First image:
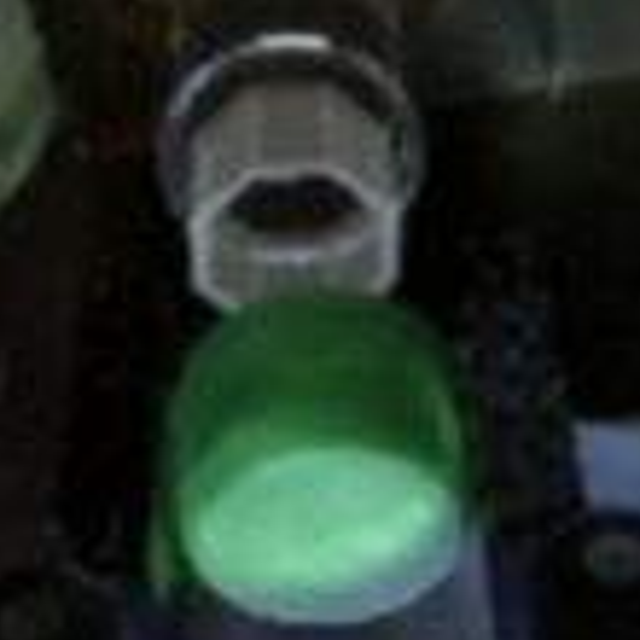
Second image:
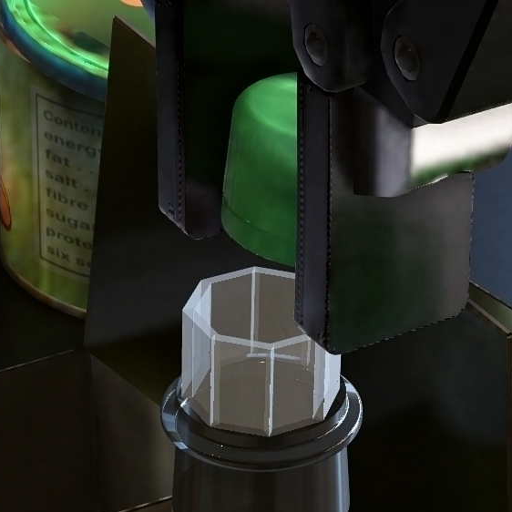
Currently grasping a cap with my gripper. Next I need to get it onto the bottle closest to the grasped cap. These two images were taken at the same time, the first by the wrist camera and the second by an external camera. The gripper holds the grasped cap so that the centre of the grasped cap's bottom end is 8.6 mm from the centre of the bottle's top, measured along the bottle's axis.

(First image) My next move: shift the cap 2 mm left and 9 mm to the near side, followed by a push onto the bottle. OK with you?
Not yet. Swing the cap's back end 6° to the near side, pivoting on its leading end. Then make that move, and slide it straight on.
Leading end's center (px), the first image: (319, 387)
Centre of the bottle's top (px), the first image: (295, 250)
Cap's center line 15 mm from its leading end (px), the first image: (328, 518)
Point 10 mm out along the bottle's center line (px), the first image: (298, 319)
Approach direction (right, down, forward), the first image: [-0.08, -0.46, 0.88]
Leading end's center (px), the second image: (319, 226)
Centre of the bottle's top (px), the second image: (263, 306)
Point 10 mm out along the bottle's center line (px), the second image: (264, 239)
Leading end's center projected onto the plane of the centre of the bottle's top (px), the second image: (318, 284)
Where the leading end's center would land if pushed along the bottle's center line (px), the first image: (316, 326)
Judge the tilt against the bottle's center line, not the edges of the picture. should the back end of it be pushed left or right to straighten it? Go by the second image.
left
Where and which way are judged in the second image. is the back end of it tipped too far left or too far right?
right
